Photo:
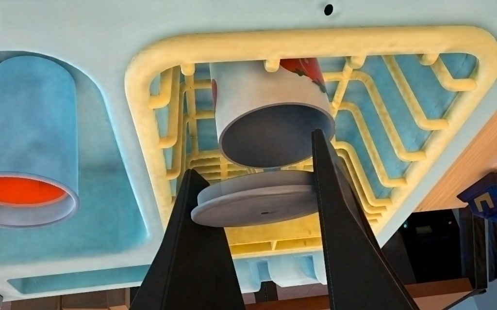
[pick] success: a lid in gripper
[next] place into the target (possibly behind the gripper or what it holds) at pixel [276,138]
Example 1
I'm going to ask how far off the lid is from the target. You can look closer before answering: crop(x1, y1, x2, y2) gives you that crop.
crop(50, 0, 350, 300)
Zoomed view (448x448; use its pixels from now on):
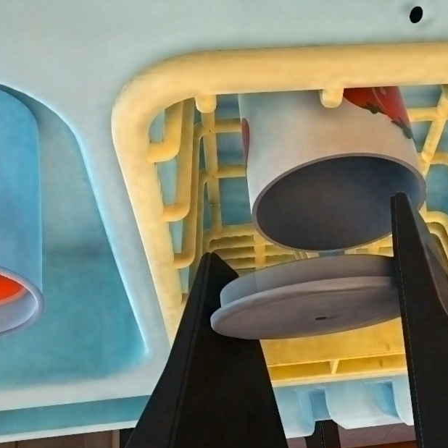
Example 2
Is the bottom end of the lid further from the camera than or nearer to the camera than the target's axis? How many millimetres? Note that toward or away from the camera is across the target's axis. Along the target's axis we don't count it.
12.7 mm nearer
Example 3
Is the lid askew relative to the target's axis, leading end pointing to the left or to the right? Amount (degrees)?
1.7° right
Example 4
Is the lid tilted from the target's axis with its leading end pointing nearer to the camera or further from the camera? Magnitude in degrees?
12.9° nearer
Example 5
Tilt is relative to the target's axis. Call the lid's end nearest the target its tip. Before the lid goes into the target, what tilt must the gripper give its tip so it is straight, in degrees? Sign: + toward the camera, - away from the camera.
-12.9°
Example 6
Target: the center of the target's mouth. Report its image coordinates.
(338, 207)
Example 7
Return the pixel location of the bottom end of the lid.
(315, 284)
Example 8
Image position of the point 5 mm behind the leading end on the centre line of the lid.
(319, 306)
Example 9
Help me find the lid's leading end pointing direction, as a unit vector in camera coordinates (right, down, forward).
[-0.13, -0.94, 0.33]
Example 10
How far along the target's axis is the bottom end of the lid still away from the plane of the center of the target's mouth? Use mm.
26.8 mm
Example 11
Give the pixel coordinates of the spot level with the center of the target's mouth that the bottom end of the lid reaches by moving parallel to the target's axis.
(299, 184)
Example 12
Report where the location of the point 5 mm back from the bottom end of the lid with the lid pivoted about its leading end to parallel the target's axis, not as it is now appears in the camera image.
(319, 304)
